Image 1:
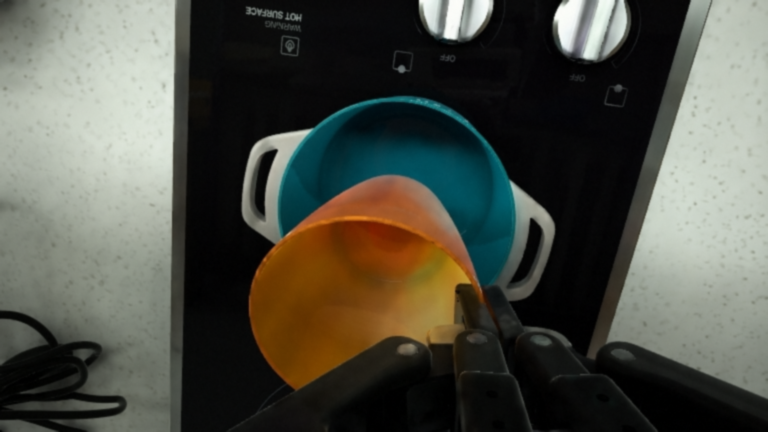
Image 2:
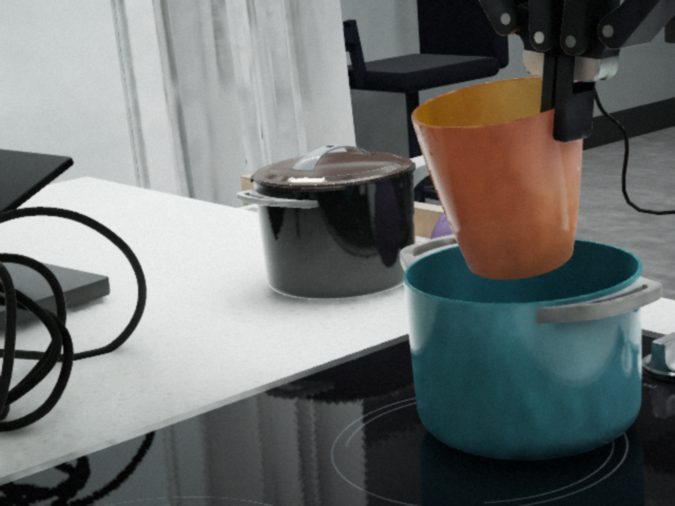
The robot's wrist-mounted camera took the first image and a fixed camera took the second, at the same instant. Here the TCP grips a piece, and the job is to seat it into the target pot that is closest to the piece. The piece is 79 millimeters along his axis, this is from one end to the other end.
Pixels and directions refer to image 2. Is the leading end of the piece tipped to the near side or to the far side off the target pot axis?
Far side
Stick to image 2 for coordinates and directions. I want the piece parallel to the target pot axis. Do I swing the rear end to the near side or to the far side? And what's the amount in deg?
6° to the far side
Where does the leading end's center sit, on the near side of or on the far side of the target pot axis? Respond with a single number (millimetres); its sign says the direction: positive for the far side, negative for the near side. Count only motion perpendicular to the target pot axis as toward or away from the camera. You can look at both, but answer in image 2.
-0.5
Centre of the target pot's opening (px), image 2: (521, 268)
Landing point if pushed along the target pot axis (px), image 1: (394, 221)
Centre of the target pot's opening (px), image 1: (393, 220)
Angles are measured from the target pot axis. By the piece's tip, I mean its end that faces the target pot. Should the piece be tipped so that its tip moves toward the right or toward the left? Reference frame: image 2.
Its tip should move toward the left.
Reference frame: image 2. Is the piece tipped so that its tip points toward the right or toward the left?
Its tip points toward the right.
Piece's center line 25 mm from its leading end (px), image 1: (386, 249)
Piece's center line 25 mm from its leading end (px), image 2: (512, 211)
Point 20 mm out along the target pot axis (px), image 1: (389, 234)
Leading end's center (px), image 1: (393, 224)
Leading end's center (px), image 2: (520, 259)
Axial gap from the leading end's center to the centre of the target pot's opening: 4.4 mm
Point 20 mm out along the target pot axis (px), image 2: (519, 228)
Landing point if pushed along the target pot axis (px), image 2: (521, 268)
